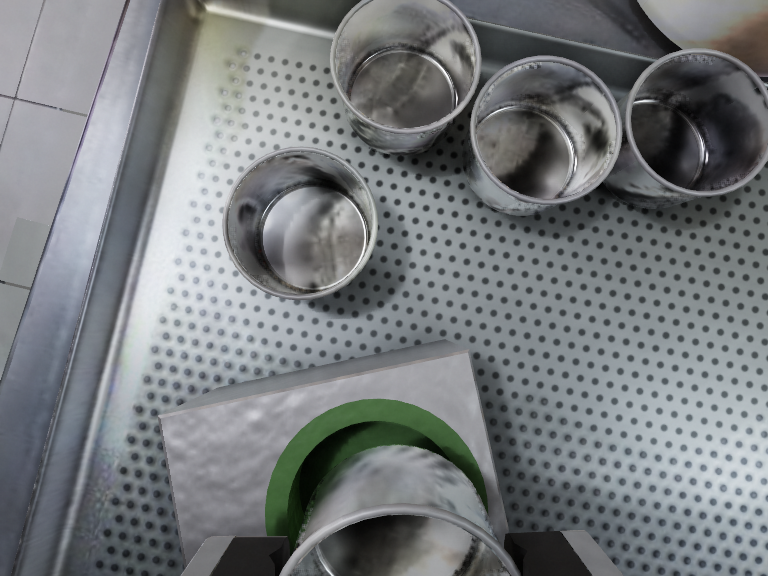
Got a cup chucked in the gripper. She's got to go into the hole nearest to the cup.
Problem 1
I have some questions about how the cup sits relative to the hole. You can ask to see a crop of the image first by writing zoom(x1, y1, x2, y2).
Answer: zoom(160, 156, 580, 576)
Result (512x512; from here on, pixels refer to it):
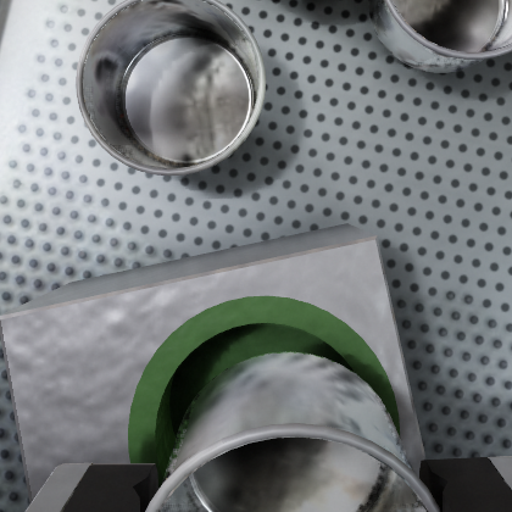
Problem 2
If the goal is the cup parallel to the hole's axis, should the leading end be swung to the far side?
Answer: yes
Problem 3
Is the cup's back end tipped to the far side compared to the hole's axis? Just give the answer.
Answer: yes
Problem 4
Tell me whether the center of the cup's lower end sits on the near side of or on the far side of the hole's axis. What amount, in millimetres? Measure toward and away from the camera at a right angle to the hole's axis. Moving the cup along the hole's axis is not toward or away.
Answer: far side, 0.2 mm
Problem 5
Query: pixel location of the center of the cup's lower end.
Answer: x=286, y=449
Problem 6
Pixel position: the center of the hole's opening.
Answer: x=264, y=433
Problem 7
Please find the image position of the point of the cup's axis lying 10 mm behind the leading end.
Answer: x=288, y=492
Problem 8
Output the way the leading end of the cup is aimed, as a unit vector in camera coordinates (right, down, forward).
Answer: [-0.01, -0.15, 0.99]
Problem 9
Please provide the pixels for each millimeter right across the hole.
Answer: 5.3
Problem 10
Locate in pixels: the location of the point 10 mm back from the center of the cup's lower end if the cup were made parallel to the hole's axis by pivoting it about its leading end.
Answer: x=288, y=480
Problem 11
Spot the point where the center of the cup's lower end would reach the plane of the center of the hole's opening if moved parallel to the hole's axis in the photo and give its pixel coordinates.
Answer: x=285, y=433
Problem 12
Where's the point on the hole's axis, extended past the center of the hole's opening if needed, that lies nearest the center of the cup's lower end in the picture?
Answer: x=264, y=448
